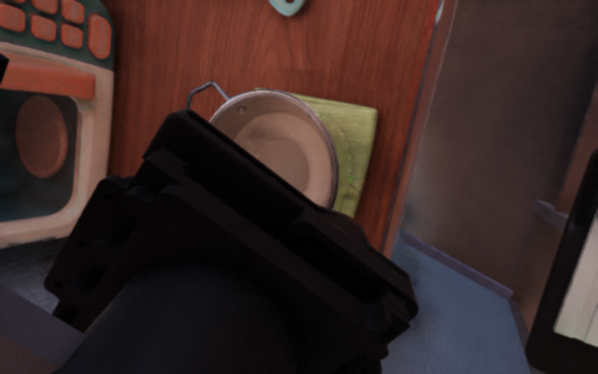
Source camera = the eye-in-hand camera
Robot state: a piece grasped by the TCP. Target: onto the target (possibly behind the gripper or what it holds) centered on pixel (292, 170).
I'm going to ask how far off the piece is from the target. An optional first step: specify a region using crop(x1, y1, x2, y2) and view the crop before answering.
crop(150, 0, 480, 330)
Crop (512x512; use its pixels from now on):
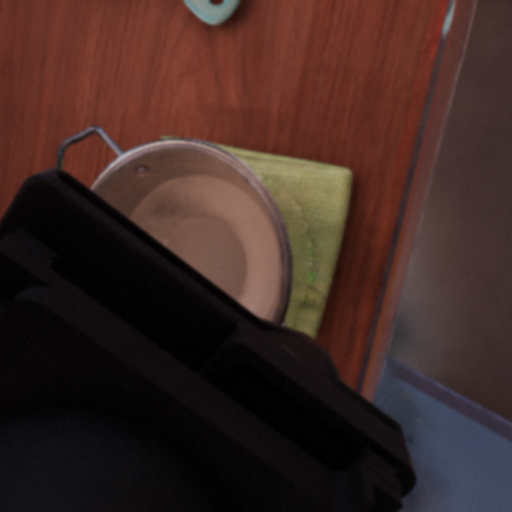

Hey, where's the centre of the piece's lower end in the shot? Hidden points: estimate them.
(204, 264)

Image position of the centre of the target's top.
(221, 264)

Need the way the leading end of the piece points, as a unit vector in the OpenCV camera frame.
[0.42, -0.09, 0.90]

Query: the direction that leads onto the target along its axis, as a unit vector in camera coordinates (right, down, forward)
[0.43, -0.09, 0.90]

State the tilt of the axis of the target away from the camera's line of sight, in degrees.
26 degrees

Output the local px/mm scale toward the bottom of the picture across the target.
2.0

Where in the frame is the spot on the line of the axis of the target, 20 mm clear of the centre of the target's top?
(201, 266)

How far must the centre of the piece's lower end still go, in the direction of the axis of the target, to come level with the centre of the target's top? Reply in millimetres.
30.0 mm

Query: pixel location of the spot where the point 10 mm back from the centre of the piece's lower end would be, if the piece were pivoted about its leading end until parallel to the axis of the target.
(193, 265)

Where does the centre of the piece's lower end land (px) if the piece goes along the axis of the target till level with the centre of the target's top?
(233, 261)

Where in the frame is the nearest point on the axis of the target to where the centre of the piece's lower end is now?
(191, 267)

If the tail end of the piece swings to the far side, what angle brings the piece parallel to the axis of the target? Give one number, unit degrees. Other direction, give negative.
1

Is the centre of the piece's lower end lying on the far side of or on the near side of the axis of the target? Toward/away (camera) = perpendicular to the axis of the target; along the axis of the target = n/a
near side
